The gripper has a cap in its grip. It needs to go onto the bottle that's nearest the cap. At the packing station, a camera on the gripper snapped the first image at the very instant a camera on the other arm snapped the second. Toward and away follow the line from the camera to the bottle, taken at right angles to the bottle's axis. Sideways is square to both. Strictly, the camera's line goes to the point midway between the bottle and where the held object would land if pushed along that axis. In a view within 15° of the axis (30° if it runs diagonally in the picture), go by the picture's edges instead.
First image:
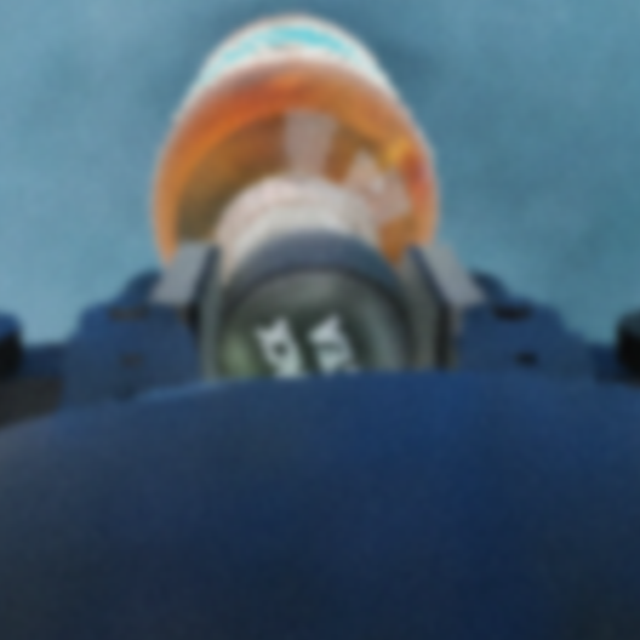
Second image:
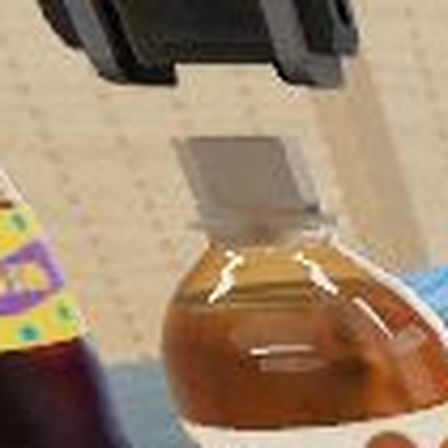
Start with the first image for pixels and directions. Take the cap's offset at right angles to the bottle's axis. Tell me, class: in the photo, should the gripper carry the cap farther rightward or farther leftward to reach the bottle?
It should carry it farther leftward.
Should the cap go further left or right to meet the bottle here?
left
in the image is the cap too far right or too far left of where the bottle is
too far right
